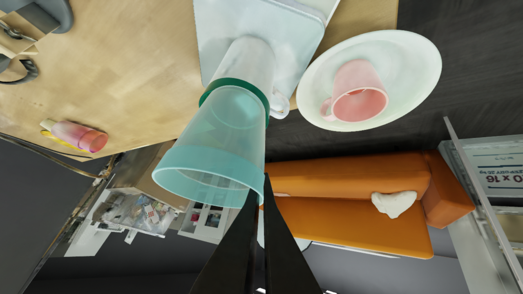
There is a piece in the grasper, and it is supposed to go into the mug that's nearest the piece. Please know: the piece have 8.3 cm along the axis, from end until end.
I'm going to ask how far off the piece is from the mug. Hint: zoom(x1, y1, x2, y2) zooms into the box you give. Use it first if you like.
zoom(140, 50, 370, 280)
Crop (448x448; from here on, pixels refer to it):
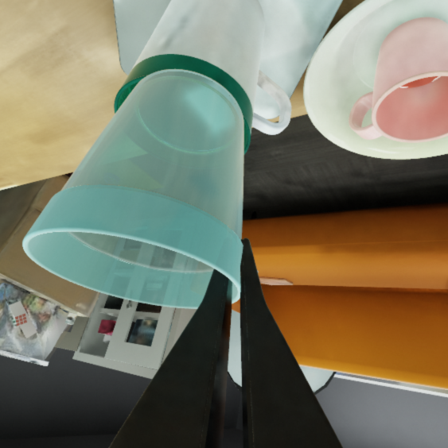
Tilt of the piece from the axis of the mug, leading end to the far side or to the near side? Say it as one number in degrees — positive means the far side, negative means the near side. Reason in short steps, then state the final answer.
Leading end at [188, 115]
50 mm back along its center line: [161, 200]
If it were straight, that would be at [160, 204]
The difference has a component of 3.5 px to the near side
At about 0.97 px/mm, that's 3.5 / 0.97 = 3.6 mm
Its tail end leans asin(3.6 / 50) = 4° that way, so its leading end points to the far side
Answer: 4
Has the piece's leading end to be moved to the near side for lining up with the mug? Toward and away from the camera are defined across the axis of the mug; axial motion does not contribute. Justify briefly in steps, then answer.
Leading end at [188, 115], mug at [182, 131]
Gap along the axis ≈ 3.2 mm
Pushed straight in, it lands at [190, 110]
Its miss has a component of 21.6 px to the near side
Scale that way ≈ 1.2 px/mm
Offset = 21.6 / 1.2 = 18.0 mm
Answer: No
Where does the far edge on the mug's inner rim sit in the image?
[172, 163]
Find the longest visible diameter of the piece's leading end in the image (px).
115
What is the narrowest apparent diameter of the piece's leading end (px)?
79
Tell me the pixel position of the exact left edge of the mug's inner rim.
[116, 107]
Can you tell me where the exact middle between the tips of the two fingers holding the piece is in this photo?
[237, 249]
